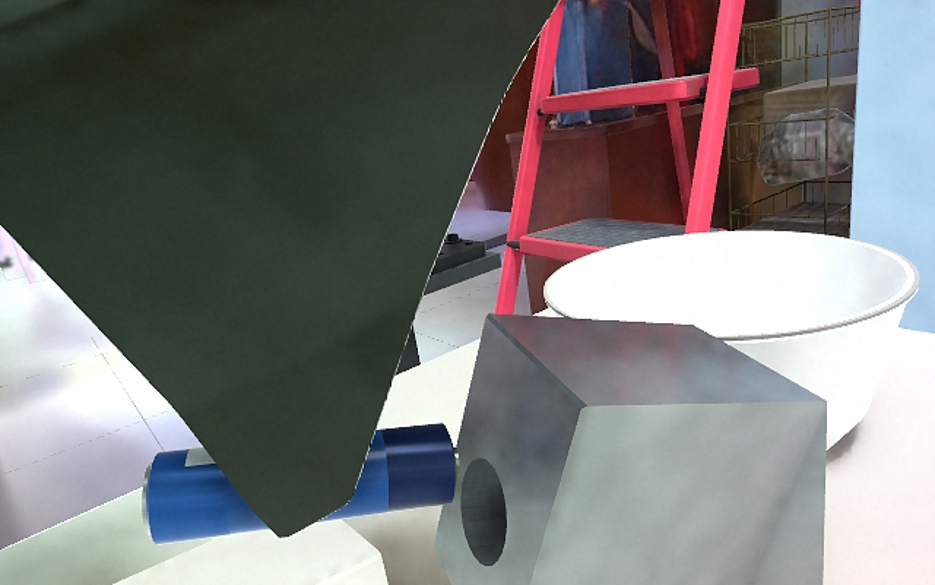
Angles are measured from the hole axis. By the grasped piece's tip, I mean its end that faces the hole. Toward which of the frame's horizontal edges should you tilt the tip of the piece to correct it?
Toward the bottom edge

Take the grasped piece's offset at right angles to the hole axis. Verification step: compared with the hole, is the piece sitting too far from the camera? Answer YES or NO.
YES

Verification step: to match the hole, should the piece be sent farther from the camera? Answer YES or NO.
NO

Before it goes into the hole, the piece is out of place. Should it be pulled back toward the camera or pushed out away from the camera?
Pulled back

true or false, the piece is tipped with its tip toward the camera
true

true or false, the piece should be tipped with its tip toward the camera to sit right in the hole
false

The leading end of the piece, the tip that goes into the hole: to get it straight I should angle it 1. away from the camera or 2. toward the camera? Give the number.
1

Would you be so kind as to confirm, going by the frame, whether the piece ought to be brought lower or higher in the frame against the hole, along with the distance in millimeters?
Lower, 9 mm

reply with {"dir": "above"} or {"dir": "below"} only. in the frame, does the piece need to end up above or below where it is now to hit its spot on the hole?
{"dir": "below"}
